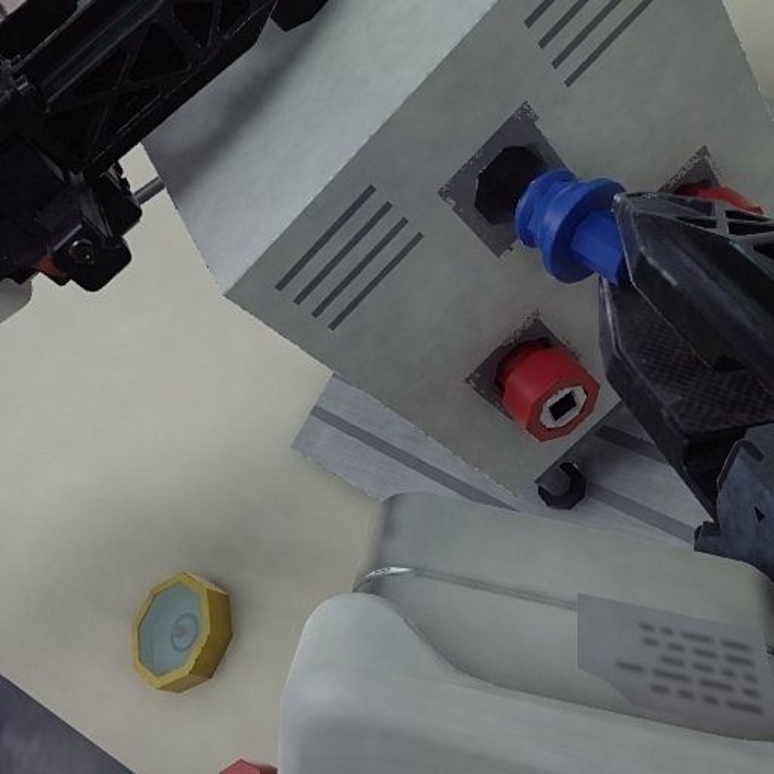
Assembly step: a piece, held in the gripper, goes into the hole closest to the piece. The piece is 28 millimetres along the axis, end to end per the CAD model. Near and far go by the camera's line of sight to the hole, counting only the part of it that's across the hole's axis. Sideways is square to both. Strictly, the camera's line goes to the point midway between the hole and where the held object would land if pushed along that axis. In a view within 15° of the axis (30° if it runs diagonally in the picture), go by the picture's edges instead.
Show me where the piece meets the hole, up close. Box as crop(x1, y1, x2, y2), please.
crop(420, 100, 630, 310)
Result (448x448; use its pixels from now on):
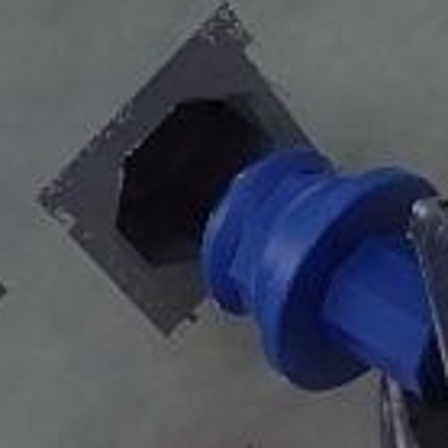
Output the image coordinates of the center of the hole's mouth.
(198, 186)
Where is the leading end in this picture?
(255, 223)
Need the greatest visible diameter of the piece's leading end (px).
173 px
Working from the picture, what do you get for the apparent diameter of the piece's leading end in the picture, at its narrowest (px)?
100 px
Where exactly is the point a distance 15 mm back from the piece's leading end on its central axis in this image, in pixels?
(361, 285)
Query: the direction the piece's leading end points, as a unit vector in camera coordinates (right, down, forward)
[-0.58, -0.54, 0.61]
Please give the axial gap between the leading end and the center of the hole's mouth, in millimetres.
11 mm
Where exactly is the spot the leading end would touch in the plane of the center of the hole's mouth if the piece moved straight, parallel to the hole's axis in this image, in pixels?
(201, 180)
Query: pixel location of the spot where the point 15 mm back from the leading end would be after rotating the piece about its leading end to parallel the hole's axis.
(338, 289)
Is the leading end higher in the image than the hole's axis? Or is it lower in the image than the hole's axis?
higher
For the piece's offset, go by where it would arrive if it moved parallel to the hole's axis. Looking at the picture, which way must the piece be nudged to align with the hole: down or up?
Down
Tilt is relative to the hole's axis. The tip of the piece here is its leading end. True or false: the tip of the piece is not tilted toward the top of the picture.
True
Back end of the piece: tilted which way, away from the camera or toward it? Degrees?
Away from the camera, 9°
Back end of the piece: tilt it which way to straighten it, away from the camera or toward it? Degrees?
Toward the camera, 9°
